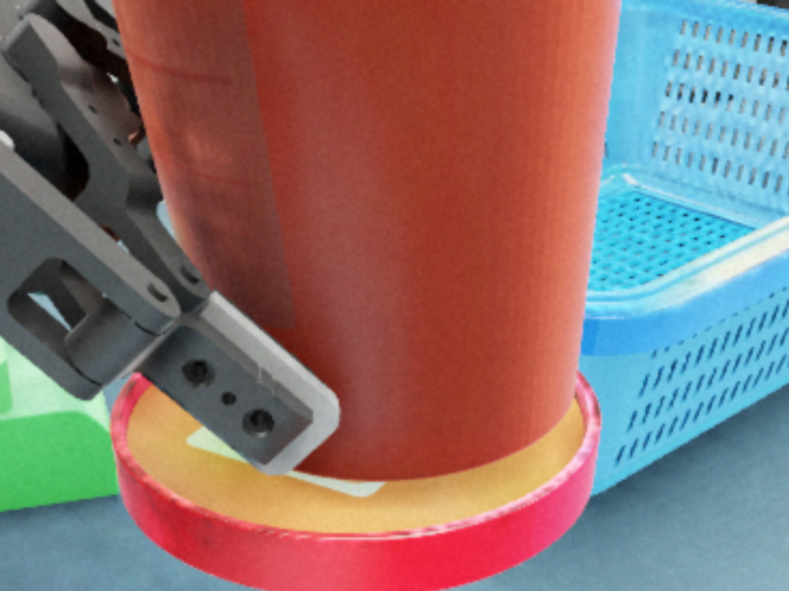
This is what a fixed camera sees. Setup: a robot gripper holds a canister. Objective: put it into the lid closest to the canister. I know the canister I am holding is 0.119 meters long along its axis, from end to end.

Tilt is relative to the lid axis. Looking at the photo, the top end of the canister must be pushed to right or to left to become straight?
right
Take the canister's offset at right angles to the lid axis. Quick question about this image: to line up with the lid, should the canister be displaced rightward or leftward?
It should be displaced leftward.
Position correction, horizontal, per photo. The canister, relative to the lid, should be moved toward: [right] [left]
Left
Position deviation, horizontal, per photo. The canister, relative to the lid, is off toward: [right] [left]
Right
